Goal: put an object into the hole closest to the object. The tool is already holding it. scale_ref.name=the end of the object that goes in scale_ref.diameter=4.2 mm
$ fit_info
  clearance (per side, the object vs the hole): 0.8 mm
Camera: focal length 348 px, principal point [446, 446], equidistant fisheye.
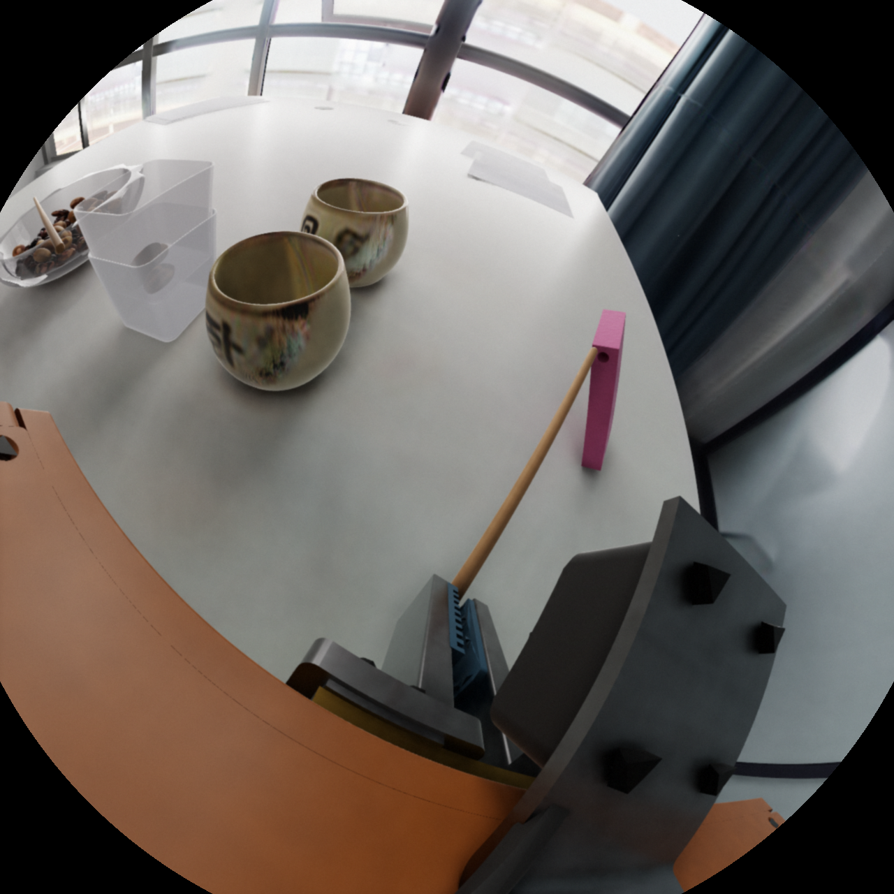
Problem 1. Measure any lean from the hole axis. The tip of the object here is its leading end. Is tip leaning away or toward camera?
toward
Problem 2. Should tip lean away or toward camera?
away
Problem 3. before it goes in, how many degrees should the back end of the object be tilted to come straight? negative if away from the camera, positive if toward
+16°
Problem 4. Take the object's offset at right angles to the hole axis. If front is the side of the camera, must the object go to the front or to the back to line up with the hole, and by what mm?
To the back, 6.1 mm.
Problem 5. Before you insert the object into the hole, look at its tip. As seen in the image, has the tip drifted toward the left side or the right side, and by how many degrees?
The right side, 7 degrees
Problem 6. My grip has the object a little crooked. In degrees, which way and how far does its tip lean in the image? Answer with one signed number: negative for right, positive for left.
-7°
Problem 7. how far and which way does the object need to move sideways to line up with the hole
5.0 mm right
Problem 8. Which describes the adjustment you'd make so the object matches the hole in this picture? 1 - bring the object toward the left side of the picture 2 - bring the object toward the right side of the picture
2
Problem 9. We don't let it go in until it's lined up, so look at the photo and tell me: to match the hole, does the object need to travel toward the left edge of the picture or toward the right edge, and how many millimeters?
Toward the right edge, 5.0 mm
